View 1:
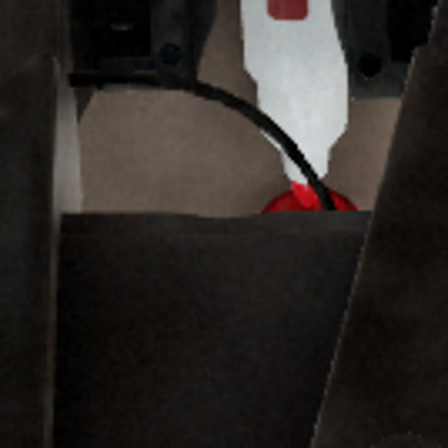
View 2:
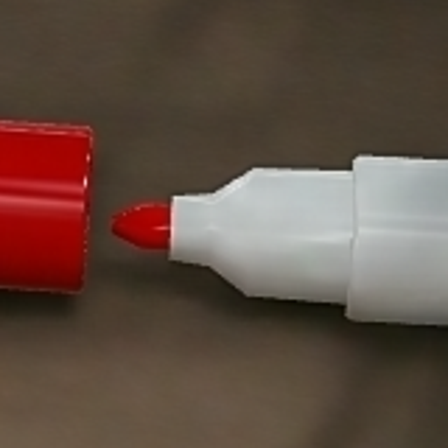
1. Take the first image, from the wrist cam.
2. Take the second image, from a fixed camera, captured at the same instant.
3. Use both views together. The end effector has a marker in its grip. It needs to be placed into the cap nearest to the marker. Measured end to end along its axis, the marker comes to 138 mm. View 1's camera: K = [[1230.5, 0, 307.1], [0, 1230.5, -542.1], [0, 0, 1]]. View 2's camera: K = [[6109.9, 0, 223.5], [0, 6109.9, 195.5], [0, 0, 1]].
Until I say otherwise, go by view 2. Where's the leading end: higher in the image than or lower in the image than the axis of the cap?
Lower
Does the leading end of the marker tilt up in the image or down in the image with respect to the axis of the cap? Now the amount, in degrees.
0.6 deg down
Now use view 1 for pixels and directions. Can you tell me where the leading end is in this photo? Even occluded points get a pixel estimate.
[307, 202]
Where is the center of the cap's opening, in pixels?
[309, 225]
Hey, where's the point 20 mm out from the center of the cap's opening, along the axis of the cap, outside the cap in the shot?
[303, 104]
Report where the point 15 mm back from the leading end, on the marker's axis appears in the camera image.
[303, 113]
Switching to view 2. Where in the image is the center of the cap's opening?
[88, 210]
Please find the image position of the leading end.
[111, 224]
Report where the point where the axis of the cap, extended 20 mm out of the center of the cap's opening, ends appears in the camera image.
[286, 223]
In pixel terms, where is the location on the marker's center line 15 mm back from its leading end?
[260, 232]
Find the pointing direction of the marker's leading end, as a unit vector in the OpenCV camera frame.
[-1.00, -0.05, -0.01]
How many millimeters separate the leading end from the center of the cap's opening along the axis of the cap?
2.4 mm
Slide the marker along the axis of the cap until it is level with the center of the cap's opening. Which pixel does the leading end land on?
[87, 222]
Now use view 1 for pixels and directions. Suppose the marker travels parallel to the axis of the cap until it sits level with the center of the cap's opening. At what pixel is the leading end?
[308, 217]
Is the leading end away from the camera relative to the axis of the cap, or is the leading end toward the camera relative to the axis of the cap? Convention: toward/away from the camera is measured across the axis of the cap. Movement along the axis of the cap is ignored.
Away
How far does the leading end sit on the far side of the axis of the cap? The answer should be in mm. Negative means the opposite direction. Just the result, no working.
1.6
